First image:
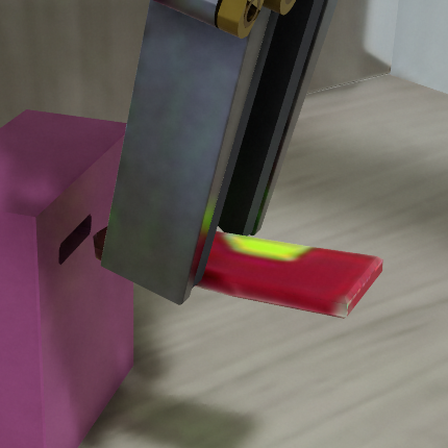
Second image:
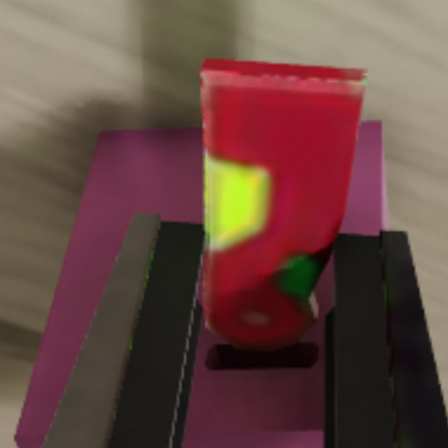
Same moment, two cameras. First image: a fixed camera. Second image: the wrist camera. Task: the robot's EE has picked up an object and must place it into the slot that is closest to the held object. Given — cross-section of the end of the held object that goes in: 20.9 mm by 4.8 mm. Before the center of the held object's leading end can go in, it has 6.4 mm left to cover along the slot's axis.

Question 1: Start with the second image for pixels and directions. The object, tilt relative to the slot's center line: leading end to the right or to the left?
left
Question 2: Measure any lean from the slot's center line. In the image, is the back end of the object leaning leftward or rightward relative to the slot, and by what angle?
Rightward, 8.7°
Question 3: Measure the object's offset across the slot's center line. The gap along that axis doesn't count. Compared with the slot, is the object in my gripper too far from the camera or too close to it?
It's too close to the camera.
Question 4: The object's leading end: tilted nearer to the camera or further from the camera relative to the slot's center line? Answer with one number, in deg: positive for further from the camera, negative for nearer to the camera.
6.2
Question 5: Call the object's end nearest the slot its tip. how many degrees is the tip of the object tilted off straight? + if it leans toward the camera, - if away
-6.2°
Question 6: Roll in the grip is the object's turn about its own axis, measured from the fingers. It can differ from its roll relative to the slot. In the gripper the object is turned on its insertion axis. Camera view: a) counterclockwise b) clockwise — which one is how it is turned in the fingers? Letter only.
a
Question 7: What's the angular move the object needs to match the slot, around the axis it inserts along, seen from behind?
2.3 degrees clockwise
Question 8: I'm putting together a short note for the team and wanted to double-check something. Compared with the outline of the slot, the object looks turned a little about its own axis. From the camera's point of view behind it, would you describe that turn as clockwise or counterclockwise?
Counterclockwise
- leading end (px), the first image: [98, 236]
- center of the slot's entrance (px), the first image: [75, 238]
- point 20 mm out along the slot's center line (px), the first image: [149, 250]
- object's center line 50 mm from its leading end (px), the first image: [280, 270]
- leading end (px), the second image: [257, 342]
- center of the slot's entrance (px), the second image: [262, 356]
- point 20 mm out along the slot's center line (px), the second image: [249, 289]
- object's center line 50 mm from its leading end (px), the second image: [273, 168]
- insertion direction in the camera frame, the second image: [0.08, 0.78, 0.62]
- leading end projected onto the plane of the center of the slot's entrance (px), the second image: [261, 363]
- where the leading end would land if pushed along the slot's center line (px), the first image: [75, 233]
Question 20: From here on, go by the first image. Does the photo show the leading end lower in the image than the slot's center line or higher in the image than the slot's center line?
higher
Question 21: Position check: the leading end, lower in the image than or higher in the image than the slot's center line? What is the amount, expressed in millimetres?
higher, 1.4 mm
